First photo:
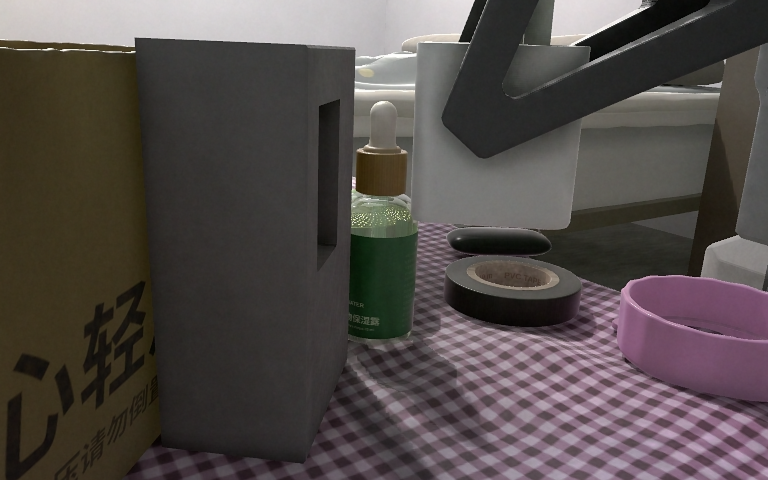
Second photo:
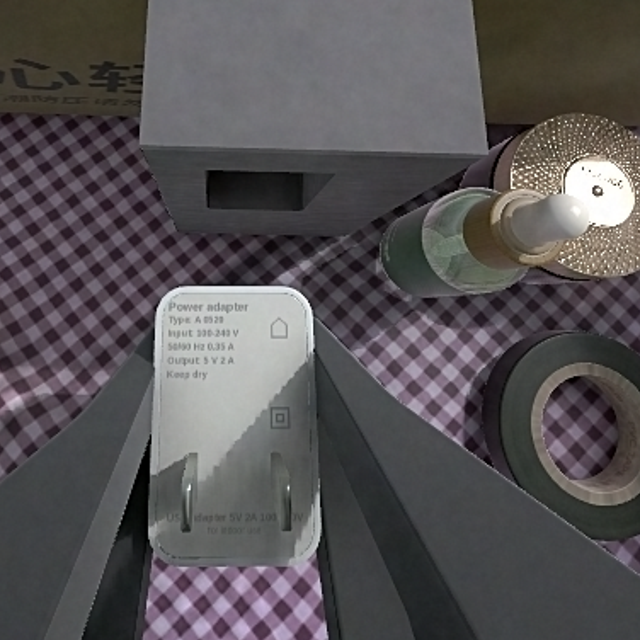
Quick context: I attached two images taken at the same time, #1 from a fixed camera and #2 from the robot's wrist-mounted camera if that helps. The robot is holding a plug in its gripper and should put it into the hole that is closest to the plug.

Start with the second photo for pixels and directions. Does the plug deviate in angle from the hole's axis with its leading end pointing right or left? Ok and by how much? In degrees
Left, 1 degree
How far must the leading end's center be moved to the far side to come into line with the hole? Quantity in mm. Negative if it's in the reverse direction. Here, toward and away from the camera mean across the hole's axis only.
+17.7
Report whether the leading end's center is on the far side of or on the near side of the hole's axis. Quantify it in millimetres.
Near side, 17.7 mm
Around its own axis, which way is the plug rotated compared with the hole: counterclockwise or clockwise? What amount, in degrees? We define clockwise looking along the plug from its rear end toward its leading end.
Counterclockwise, 1 degree
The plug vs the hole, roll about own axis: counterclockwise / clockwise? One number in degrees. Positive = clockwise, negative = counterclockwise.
-1
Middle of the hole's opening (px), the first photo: (328, 183)
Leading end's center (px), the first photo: (415, 129)
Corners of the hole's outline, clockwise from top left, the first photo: (318, 106), (340, 98), (337, 245), (316, 273)
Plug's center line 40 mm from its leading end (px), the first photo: (572, 135)
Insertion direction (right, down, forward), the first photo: [-0.99, -0.08, 0.11]
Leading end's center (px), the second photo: (232, 292)
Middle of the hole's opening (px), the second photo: (261, 193)
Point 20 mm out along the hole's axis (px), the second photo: (261, 276)
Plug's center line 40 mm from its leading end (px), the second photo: (232, 514)
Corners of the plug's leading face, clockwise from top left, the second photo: (165, 286), (303, 286), (278, 296), (183, 296)
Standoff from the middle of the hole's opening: 24.3 mm
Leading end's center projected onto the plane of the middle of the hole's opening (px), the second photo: (234, 176)
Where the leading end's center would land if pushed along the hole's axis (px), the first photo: (324, 124)
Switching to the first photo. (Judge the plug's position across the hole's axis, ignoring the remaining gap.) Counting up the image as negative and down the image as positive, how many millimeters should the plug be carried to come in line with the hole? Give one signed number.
+15.9 mm
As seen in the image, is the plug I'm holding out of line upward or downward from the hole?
upward
